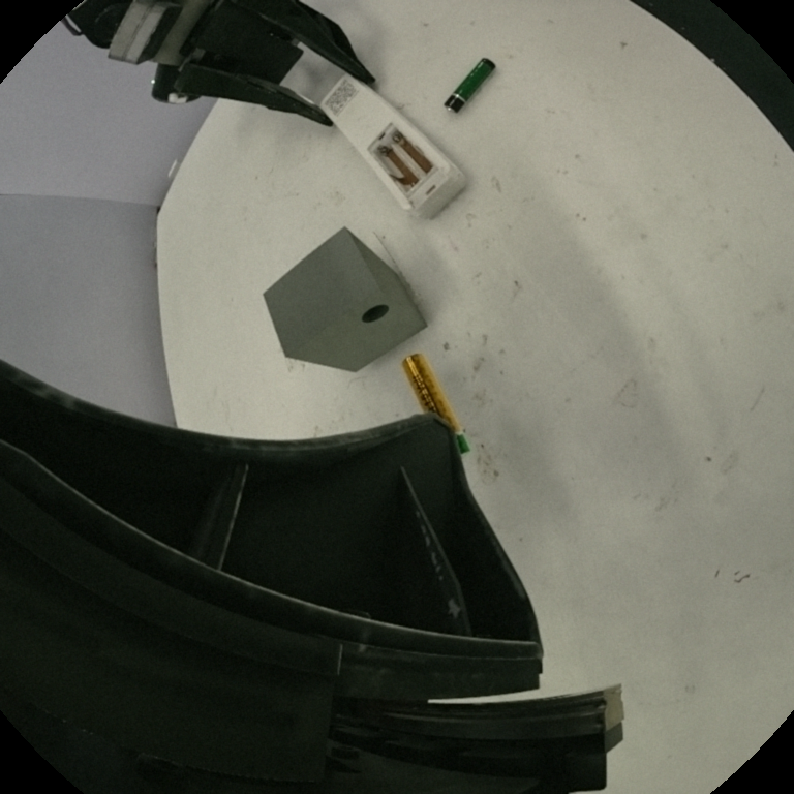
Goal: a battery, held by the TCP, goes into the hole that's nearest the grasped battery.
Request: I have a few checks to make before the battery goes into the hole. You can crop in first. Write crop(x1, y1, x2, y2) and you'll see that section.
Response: crop(320, 250, 500, 430)
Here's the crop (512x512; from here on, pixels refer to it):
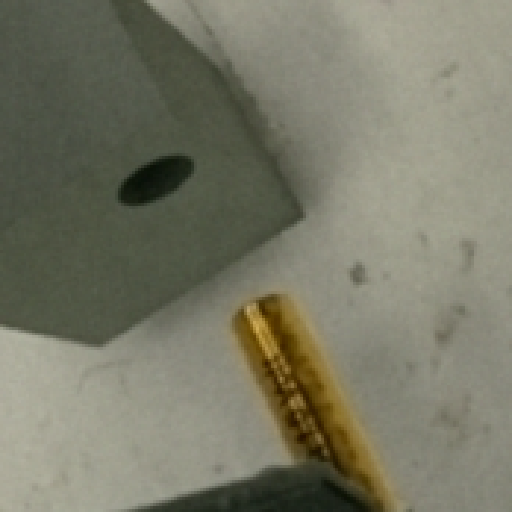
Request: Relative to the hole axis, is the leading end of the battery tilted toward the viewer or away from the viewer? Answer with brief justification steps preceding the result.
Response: If it were straight, the battery would be seen about 73° from end-on
It's seen about 63° from end-on
Its back end leans 73 - 63 = 10° toward the viewer, so its leading end points away from the viewer
=> away
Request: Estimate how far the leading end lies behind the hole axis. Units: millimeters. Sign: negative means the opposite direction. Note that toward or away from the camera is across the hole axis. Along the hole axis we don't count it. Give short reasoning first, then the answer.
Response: Leading end at (261, 313), hole at (155, 181)
Gap along the axis ≈ 27.6 mm
Pushed straight in, it lands at (178, 157)
Its miss has a component of 10.0 px toward the viewer
Scale that way ≈ 2.98 px/mm
Offset = 10.0 / 2.98 = 3.4 mm
=> -3.4
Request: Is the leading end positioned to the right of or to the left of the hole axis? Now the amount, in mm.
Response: 4.7 mm right
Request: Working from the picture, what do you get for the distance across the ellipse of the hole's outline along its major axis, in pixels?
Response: 85
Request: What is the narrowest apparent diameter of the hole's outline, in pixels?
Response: 38
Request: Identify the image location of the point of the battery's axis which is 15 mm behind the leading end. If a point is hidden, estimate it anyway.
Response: (305, 403)
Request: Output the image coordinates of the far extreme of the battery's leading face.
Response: (268, 327)
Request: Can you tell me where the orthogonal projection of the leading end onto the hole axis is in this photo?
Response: (235, 334)
